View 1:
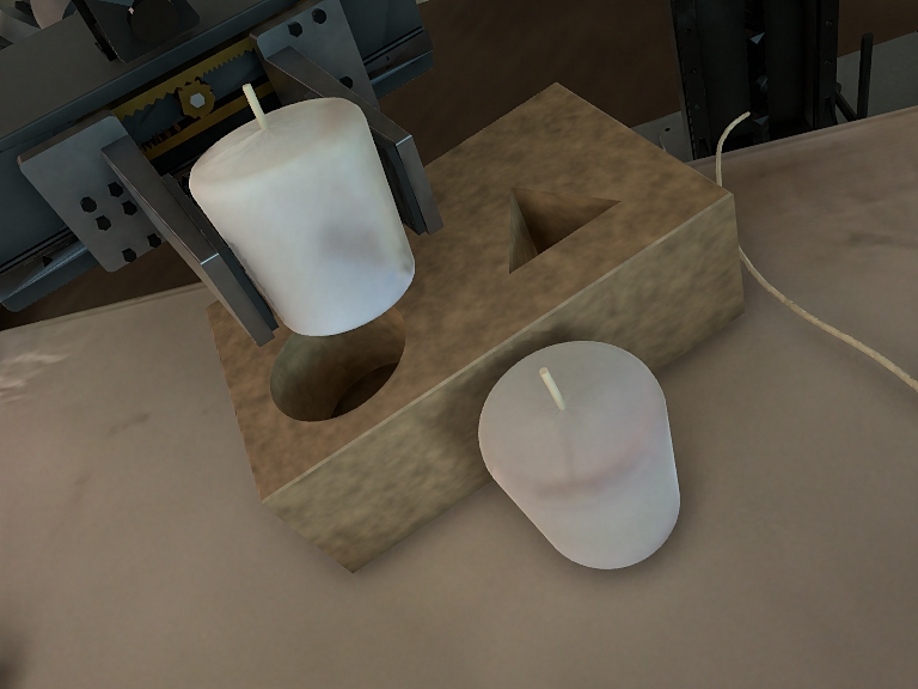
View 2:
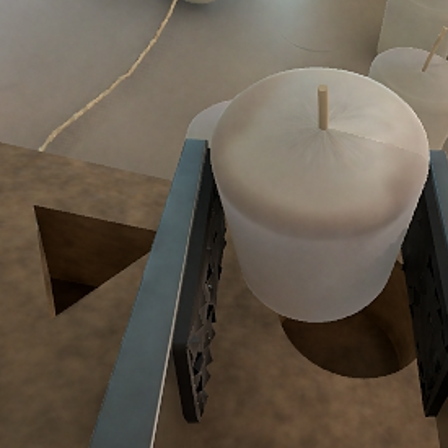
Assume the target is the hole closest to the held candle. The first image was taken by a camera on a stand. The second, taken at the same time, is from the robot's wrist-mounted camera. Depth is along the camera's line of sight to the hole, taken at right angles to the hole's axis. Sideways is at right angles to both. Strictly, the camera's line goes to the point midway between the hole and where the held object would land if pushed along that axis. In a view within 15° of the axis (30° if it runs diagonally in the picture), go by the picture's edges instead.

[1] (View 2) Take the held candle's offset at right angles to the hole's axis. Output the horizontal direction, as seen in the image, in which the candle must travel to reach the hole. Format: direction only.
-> right

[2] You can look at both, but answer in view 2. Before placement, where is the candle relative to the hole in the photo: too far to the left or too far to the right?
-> It's too far to the left.

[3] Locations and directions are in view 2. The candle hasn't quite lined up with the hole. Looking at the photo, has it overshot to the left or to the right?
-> It has overshot to the left.

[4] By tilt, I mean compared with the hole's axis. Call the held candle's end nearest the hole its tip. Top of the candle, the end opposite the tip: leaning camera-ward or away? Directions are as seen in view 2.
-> Camera-ward

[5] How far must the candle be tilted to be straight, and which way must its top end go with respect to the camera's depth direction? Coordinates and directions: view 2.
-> 9 degrees, top end away from the camera

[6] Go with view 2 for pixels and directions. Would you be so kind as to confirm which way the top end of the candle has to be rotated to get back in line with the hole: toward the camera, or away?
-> Away

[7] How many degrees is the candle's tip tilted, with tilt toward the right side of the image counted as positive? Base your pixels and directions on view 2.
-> 6°

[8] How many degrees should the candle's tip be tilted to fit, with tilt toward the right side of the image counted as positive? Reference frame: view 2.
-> -6°
